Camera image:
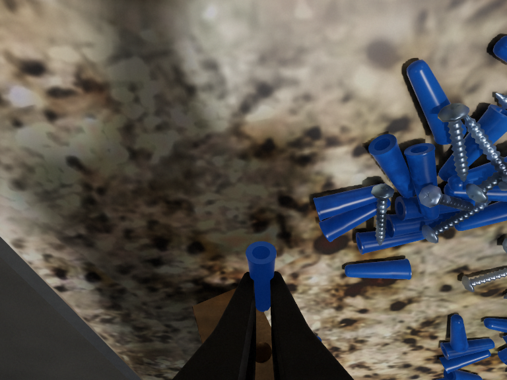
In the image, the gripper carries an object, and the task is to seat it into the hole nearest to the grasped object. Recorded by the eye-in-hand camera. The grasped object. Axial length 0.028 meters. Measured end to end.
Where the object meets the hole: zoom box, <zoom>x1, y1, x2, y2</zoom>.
<zoom>180, 230, 330, 380</zoom>
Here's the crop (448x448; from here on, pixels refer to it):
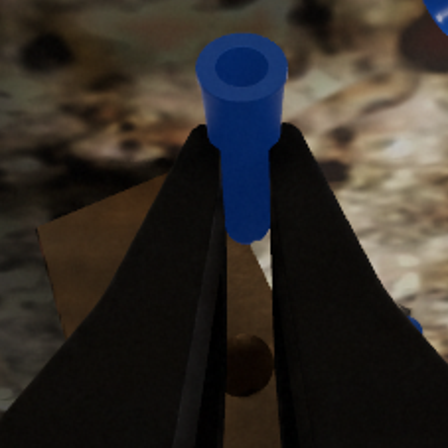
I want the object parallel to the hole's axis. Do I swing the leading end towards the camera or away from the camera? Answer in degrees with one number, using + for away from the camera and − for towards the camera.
+0.5
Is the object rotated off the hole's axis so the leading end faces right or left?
Left
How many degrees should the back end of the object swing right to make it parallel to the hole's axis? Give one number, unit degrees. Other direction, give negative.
-5.2
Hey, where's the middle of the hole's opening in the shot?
[242, 364]
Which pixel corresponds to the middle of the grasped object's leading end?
[247, 229]
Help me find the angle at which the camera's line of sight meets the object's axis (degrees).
33.6°
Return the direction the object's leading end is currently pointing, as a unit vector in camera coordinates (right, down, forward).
[0.04, 0.80, 0.59]
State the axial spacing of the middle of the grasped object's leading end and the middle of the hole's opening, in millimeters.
32.7 mm
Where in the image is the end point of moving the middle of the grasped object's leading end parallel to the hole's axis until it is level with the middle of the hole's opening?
[273, 361]
